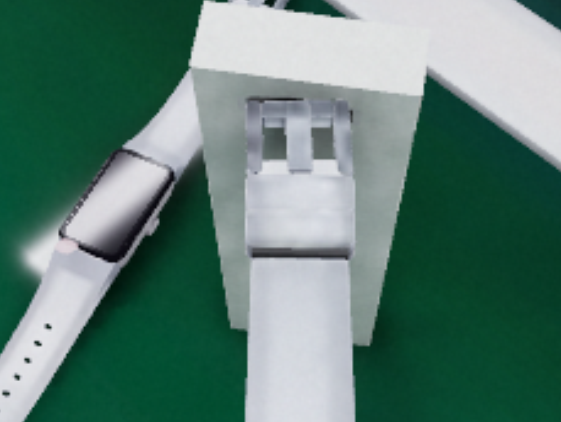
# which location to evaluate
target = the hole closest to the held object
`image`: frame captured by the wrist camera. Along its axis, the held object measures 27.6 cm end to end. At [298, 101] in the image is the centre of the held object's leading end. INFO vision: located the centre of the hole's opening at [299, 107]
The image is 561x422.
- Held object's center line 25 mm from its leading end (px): [296, 206]
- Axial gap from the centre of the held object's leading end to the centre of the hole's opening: 1.9 mm
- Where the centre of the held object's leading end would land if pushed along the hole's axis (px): [299, 93]

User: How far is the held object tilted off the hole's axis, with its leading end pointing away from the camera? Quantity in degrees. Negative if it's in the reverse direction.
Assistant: 2

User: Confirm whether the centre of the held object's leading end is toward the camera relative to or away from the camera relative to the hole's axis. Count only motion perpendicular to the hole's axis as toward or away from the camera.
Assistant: Toward

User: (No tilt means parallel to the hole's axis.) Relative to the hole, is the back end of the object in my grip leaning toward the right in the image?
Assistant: Yes
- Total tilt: 7°
